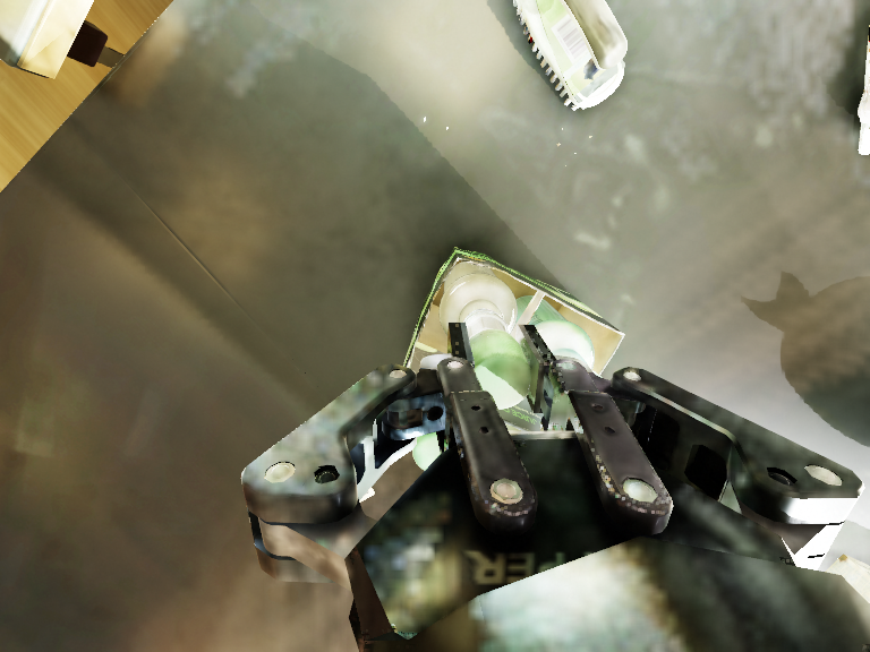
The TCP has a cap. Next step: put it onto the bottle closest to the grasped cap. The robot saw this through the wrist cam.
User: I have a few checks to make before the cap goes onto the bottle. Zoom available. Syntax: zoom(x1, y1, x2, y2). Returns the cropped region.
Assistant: zoom(420, 270, 540, 390)
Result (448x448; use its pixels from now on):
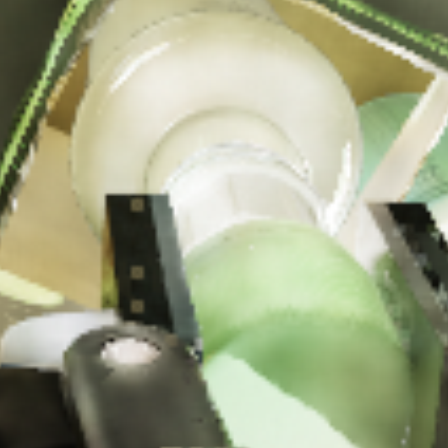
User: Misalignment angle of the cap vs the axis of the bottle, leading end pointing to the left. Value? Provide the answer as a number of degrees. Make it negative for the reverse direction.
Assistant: 1
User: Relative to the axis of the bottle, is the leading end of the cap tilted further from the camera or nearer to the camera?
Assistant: nearer
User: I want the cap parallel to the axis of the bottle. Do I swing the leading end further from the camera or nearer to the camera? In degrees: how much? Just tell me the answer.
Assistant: further, 7 degrees
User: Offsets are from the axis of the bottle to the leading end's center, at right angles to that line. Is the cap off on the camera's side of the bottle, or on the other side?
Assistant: the camera's side
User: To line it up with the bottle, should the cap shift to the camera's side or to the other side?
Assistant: the other side
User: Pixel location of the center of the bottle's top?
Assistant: (255, 291)
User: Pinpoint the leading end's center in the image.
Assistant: (264, 316)
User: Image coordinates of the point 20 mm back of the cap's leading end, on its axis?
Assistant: (293, 406)
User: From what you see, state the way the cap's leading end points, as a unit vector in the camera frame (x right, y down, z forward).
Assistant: [-0.02, -0.39, 0.92]
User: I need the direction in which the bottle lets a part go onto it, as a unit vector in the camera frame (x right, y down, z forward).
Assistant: [0.03, -0.28, 0.96]
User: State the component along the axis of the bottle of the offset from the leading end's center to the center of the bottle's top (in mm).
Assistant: 13.1 mm
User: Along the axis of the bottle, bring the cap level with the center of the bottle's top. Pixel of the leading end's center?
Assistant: (253, 279)
